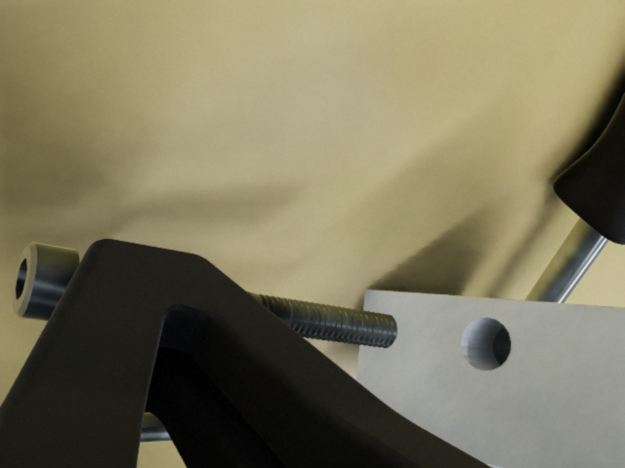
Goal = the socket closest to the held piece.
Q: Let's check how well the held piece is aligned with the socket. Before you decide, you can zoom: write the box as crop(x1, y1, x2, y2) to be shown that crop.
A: crop(270, 138, 600, 468)
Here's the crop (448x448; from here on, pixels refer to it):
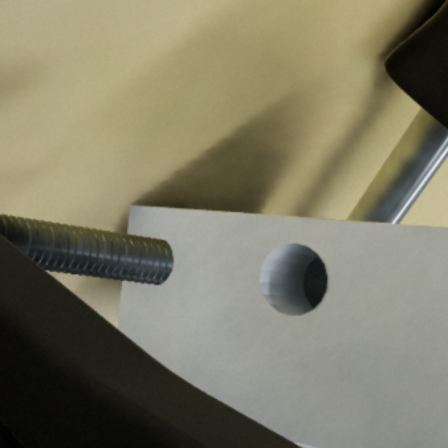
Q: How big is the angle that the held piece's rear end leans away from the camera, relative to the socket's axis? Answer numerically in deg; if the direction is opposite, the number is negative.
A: 19.1
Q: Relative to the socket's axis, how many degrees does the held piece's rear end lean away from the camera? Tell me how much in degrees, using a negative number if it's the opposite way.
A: 19.1
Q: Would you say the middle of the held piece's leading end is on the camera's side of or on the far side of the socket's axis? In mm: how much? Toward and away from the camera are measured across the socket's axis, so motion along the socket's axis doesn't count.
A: 2 mm to the far side
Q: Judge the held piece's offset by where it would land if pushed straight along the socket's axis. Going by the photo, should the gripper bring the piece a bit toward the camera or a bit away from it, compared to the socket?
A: A bit toward the camera, 2 mm.
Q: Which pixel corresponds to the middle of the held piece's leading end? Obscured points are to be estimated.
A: (161, 262)
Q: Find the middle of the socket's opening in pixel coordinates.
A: (293, 279)
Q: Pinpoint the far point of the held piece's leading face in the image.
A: (147, 260)
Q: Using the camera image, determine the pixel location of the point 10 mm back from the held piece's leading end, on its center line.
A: (86, 251)
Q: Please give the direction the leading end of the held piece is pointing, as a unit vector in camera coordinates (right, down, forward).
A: [0.83, 0.18, 0.53]
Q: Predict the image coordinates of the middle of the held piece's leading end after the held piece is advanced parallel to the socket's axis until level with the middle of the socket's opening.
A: (278, 276)
